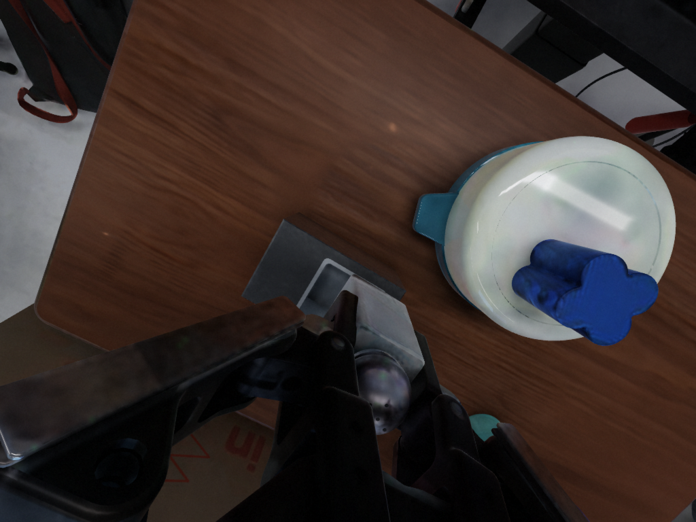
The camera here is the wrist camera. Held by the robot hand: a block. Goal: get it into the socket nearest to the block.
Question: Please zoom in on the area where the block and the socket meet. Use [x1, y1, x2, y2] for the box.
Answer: [180, 160, 490, 470]
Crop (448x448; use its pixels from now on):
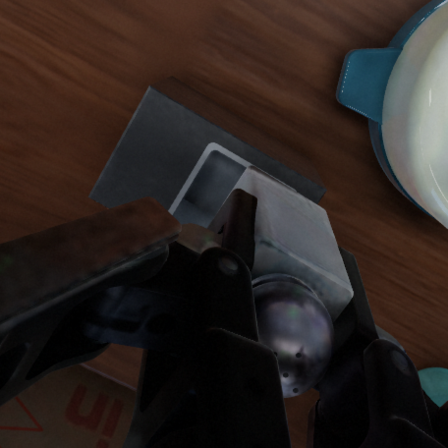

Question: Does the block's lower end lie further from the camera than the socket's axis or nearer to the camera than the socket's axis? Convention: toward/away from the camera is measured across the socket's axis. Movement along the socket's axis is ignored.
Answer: nearer

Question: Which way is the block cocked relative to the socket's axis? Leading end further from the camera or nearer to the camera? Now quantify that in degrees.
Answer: 1 degree further

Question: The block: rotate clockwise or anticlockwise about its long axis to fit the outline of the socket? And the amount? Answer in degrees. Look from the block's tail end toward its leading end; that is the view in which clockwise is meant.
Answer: 1 degree anticlockwise

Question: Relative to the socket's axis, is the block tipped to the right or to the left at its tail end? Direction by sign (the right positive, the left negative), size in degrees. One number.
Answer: 1

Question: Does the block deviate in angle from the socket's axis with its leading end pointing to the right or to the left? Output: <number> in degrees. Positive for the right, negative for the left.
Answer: -1

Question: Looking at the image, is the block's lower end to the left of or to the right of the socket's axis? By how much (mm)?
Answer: 14 mm right

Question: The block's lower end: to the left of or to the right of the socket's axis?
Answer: right

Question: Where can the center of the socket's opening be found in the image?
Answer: (229, 208)

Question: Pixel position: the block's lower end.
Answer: (263, 223)

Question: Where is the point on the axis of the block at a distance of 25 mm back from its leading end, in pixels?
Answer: (267, 253)

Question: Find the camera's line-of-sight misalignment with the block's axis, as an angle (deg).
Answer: 23

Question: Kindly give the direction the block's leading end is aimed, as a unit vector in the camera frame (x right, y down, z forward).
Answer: [-0.01, -0.22, 0.98]

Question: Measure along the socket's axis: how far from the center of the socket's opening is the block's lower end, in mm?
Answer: 21 mm

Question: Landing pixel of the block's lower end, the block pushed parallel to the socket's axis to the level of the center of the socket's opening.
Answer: (262, 204)

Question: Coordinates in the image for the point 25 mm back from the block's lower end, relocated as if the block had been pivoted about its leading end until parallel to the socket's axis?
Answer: (265, 254)

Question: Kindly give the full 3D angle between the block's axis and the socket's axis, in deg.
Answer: 2
